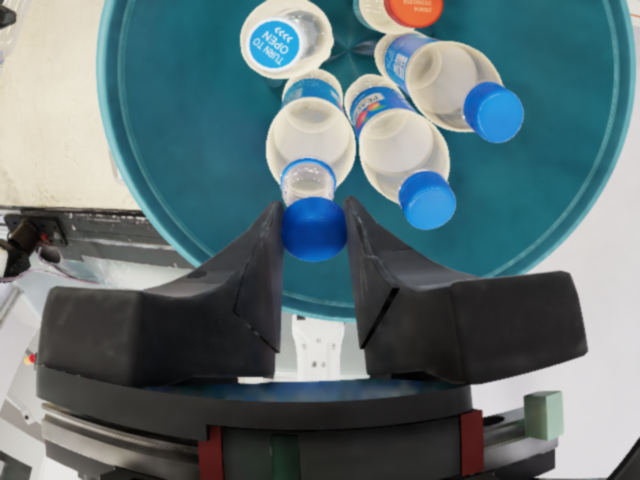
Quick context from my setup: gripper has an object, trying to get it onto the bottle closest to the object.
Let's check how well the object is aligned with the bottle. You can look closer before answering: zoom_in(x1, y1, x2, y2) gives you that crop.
zoom_in(240, 150, 370, 280)
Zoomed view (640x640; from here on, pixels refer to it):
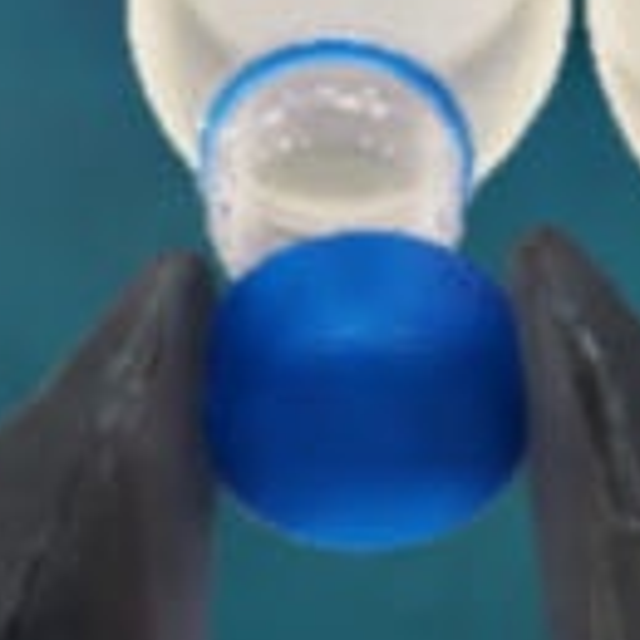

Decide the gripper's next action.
Swing the object's back end 4° toward the camera, pivoting on its leading end. Move the object 3.5 mm left and 2.4 mm toward the camera. Then slide it straight on.

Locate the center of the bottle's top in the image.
[332, 232]

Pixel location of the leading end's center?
[364, 356]

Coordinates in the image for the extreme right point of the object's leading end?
[521, 357]

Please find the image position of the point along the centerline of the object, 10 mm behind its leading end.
[367, 428]

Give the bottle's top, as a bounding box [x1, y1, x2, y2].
[214, 128, 450, 327]

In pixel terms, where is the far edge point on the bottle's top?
[330, 328]

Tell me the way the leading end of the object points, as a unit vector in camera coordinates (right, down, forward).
[-0.04, -0.70, 0.71]

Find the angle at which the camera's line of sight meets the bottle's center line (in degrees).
33°

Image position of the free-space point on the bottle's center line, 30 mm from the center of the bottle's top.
[324, 416]

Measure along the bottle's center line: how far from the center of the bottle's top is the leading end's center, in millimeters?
18.0 mm

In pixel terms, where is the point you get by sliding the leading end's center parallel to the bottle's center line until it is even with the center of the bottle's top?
[365, 252]

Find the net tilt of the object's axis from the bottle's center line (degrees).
4°
